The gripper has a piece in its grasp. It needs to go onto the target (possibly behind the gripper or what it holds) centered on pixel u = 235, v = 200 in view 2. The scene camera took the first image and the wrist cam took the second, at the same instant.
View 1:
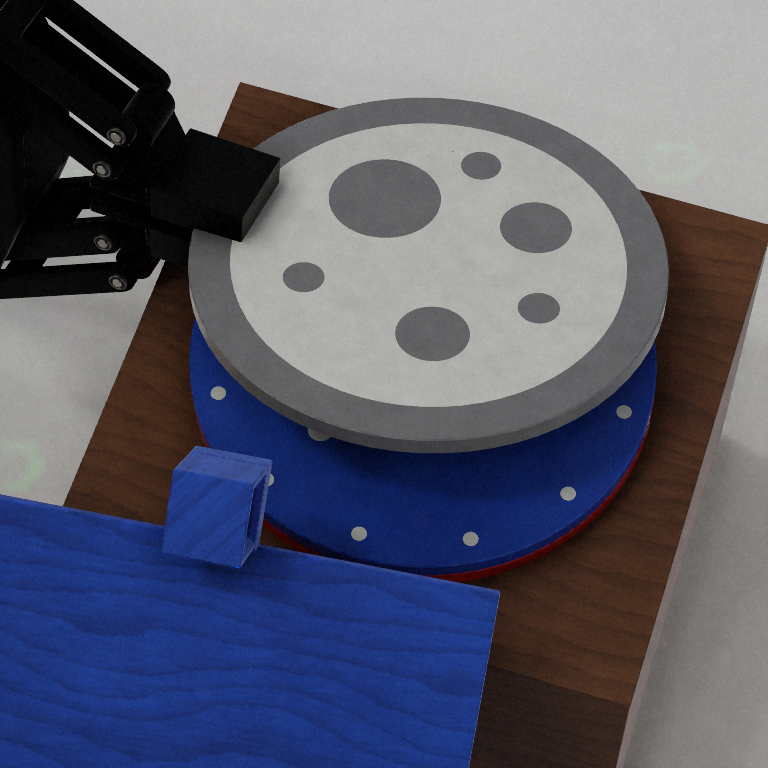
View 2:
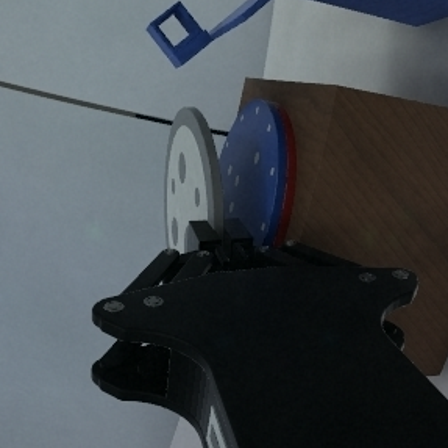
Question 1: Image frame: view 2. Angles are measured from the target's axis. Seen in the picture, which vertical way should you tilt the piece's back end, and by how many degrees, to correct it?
Up, 13°

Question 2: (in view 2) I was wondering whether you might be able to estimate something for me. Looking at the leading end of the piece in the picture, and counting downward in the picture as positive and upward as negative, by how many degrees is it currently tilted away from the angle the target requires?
-13°

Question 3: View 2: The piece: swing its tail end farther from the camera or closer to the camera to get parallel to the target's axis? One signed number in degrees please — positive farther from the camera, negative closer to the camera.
1

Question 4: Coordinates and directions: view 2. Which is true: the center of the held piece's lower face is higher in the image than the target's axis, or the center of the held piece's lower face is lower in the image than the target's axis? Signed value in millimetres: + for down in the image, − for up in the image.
8.0

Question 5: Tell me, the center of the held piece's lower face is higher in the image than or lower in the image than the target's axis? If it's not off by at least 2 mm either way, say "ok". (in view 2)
Lower
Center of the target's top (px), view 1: [423, 355]
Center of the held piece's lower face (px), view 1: [428, 273]
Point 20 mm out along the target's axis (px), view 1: [425, 303]
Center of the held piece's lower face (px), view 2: [193, 211]
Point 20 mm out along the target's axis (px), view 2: [192, 193]
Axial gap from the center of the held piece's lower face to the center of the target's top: 18.0 mm
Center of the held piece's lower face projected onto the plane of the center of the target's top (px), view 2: [232, 218]
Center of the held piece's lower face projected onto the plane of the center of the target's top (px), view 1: [425, 320]
